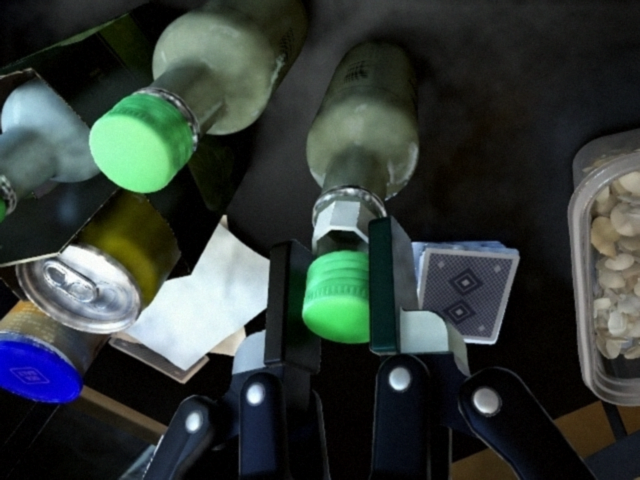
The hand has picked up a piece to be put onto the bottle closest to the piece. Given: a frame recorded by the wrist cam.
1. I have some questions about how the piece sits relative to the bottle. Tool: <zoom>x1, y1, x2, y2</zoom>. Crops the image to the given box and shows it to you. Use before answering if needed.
<zoom>260, 170, 440, 350</zoom>
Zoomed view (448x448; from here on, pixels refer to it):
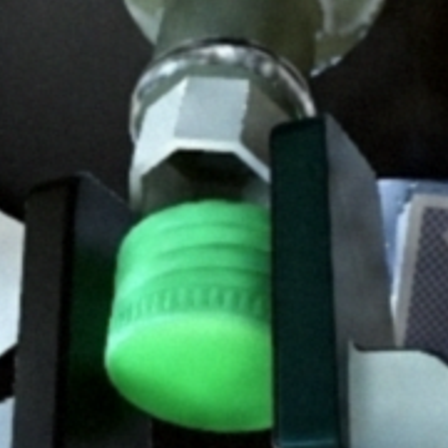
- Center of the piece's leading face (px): (226, 259)
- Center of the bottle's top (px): (205, 202)
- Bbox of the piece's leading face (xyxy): [122, 191, 332, 318]
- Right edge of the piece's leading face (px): (330, 273)
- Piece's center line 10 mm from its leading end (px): (219, 328)
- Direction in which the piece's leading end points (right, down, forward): [0.12, -0.76, 0.64]
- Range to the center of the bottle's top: 14.6 cm
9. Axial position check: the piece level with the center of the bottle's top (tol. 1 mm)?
No
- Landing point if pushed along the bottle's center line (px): (231, 222)
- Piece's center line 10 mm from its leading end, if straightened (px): (216, 316)
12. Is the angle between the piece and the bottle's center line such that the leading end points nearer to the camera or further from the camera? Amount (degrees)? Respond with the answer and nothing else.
12° nearer
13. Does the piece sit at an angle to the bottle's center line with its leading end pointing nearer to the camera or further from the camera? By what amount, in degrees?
12° nearer
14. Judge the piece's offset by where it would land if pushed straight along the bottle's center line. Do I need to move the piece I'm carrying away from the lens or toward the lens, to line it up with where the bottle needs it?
I need to move it toward the lens.
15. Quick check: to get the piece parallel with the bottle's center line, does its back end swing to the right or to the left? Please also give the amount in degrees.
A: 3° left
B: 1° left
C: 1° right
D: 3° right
A
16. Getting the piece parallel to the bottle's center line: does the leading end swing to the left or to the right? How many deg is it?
3° right
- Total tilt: 12°
